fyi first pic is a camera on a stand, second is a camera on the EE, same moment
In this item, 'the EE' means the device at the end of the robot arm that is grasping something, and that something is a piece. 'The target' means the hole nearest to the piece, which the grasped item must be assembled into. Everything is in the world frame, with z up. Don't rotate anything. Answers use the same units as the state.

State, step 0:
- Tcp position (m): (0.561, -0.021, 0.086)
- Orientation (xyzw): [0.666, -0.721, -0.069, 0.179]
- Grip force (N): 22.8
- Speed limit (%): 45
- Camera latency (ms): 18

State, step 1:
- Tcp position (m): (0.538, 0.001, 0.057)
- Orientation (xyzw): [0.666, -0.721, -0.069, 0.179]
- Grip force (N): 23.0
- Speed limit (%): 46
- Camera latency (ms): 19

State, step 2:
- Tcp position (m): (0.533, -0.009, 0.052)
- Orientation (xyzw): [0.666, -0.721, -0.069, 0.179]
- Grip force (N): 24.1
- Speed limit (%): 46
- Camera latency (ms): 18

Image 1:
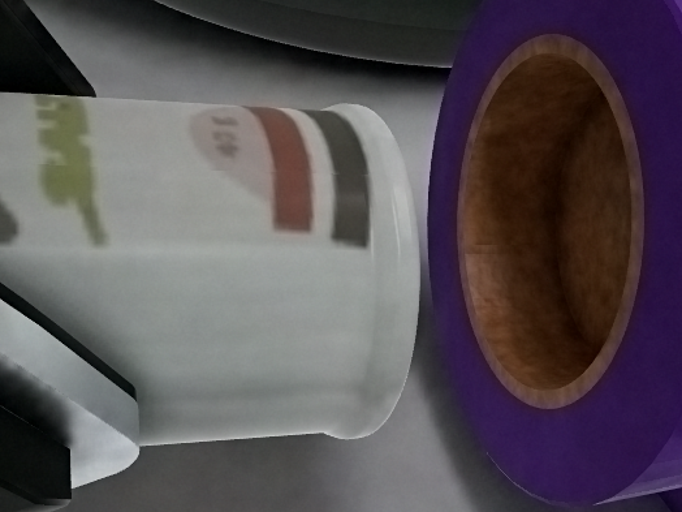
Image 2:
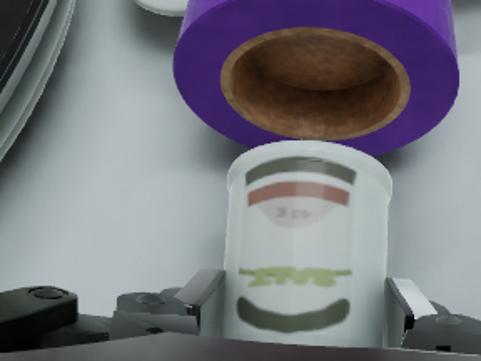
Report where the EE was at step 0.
(0.561, -0.021, 0.086)

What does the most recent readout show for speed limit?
46%

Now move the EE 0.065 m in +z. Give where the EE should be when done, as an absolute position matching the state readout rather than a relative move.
(0.533, -0.009, 0.117)
